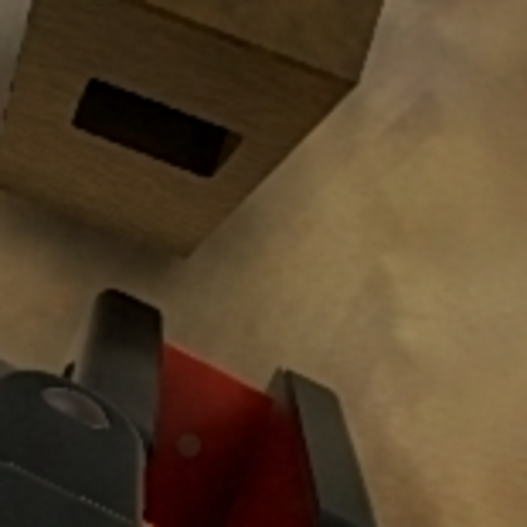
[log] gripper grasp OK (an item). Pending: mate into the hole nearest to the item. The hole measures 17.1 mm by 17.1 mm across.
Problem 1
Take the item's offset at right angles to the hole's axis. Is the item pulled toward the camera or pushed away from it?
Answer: pushed

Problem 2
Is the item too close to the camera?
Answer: No.

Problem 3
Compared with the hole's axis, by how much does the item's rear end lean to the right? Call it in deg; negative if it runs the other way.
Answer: -4

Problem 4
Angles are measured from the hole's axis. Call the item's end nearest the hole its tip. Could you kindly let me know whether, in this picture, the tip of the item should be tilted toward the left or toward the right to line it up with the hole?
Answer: The tip should be tilted toward the left.

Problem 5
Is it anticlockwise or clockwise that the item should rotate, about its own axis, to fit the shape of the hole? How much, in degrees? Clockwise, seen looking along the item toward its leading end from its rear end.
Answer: anticlockwise, 11 degrees

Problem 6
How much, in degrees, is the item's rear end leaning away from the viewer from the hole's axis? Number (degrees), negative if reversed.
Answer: 0

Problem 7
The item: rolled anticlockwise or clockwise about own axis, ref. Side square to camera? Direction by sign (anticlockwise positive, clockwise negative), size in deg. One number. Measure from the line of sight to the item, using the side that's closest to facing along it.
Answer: -19
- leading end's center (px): [189, 369]
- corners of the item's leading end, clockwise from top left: [96, 338], [149, 329], [290, 403], [224, 405]
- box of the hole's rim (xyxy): [69, 75, 247, 180]
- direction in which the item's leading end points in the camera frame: [0.42, -0.85, 0.34]
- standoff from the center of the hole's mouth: 23 mm
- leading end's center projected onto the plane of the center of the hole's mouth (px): [254, 171]
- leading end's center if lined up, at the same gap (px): [82, 326]
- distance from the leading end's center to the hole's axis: 12 mm
